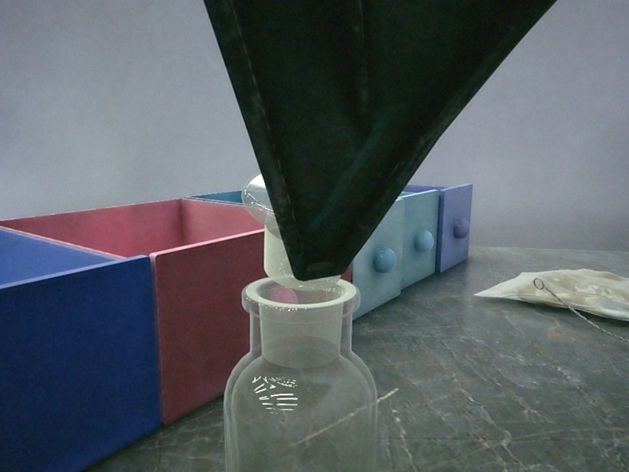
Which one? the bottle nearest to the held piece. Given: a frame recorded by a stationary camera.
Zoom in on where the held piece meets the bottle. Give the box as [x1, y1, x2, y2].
[190, 200, 370, 380]
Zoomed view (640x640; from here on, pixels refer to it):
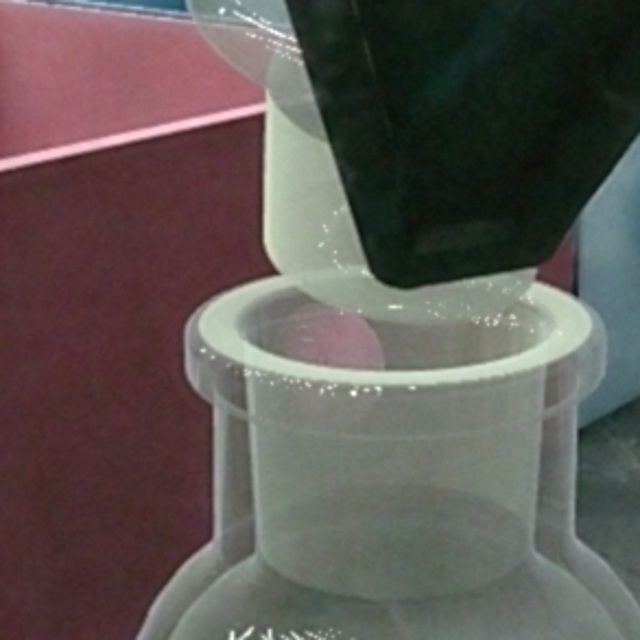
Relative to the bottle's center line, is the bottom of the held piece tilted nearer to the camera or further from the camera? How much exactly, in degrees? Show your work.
If it were straight, the held piece would be seen about 75° from end-on
It's seen about 58° from end-on
Its tail end leans 75 - 58 = 17° nearer to the camera, so its bottom points further from the camera
So: further, 17°
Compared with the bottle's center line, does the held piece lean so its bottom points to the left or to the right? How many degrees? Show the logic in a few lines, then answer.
Bottom at [401, 245]
10 mm back along its center line: [417, 138]
If it were straight, that would be at [401, 124]
The difference has a component of 15.7 px to the right
At about 12.61 px/mm, that's 15.7 / 12.61 = 1.2 mm
Its tail end leans asin(1.2 / 10) = 7° that way, so its bottom points to the left
So: left, 7°
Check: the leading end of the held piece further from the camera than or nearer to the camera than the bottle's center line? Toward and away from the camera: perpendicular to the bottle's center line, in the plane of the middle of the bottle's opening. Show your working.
Bottom at [401, 245], bottle at [396, 319]
Gap along the axis ≈ 5.6 mm
Pushed straight in, it lands at [401, 312]
Its miss has a component of 7.3 px further from the camera
Scale that way ≈ 3.71 px/mm
Offset = 7.3 / 3.71 = 2.0 mm
So: further
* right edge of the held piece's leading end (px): [538, 259]
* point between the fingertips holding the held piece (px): [531, 55]
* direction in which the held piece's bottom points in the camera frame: [-0.14, 0.87, 0.47]
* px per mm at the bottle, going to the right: 12.4
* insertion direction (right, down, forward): [-0.01, 0.98, 0.20]
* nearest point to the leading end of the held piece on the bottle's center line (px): [396, 251]
